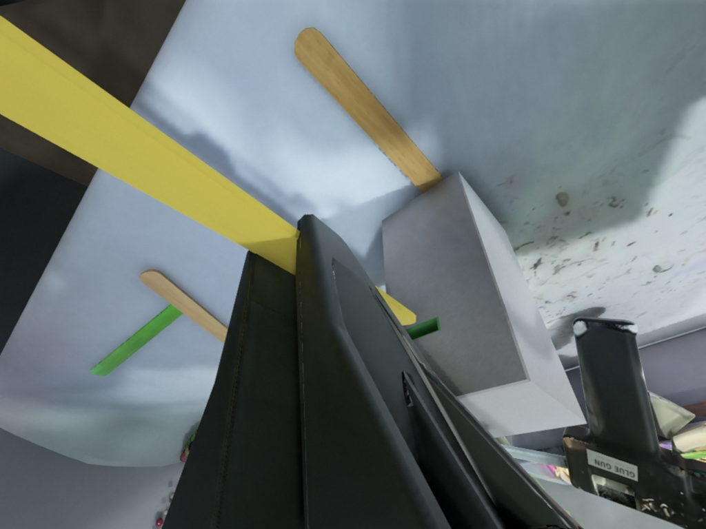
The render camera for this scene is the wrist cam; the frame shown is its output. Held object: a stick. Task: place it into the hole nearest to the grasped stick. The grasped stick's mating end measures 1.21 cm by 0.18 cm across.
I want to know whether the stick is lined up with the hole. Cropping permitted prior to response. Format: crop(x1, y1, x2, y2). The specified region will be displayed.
crop(370, 290, 470, 390)
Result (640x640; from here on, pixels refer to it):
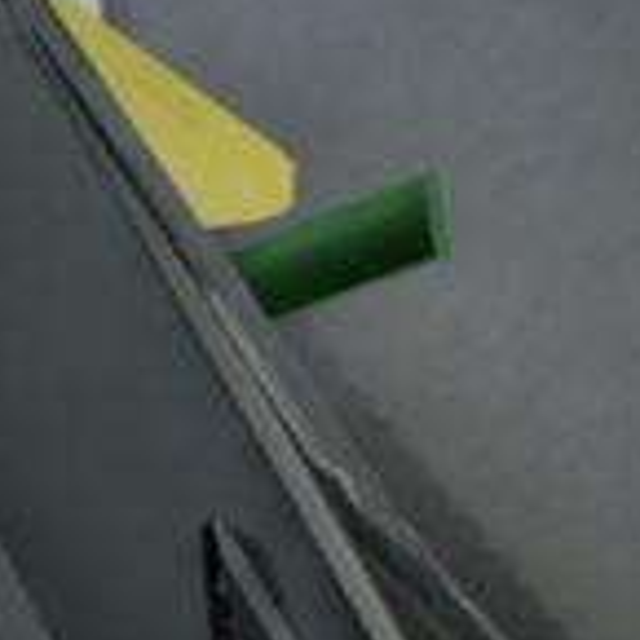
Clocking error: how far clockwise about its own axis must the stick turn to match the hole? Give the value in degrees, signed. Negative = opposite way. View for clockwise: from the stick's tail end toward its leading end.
-12
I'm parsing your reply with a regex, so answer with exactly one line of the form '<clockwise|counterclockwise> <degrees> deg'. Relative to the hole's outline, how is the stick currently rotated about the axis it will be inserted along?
clockwise 12 deg
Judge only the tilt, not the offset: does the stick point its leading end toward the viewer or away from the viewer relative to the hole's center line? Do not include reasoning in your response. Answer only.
Away
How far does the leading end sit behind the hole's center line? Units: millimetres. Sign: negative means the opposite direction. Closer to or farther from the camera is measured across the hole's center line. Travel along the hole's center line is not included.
0
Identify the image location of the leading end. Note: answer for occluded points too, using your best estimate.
(220, 208)
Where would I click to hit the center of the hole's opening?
(307, 264)
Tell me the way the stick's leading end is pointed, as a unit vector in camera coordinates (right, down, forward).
[0.58, 0.42, 0.70]
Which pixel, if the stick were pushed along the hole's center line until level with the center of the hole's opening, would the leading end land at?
(306, 263)
